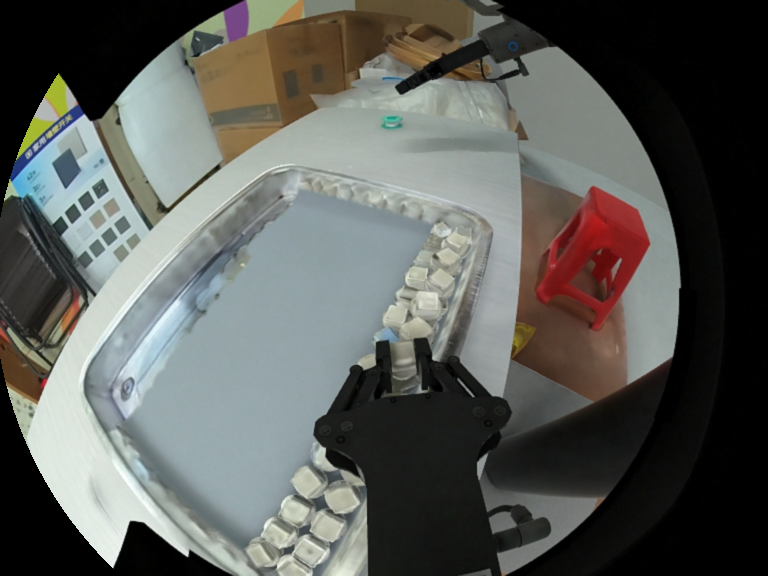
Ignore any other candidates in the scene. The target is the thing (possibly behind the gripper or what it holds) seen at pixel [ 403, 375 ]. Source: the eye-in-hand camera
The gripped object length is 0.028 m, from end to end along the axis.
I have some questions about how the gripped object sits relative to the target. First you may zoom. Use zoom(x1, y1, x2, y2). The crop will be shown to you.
zoom(350, 330, 450, 430)
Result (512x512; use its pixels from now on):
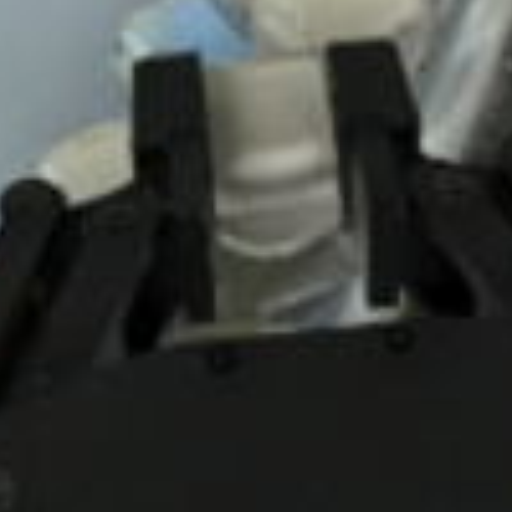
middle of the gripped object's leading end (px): x=264, y=196
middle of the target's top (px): x=271, y=234
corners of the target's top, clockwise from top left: x=182, y=197, x=309, y=152, x=362, y=271, x=230, y=319
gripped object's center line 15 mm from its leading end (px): x=266, y=156
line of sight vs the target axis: 19 degrees
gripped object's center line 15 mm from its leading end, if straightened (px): x=268, y=158
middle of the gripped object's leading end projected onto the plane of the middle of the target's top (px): x=262, y=219
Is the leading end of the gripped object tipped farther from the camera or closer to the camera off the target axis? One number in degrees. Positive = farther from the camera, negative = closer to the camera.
-1
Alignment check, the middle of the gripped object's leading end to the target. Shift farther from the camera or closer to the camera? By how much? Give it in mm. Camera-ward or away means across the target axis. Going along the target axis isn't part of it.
2.3 mm closer
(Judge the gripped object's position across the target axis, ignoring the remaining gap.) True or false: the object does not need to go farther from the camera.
True
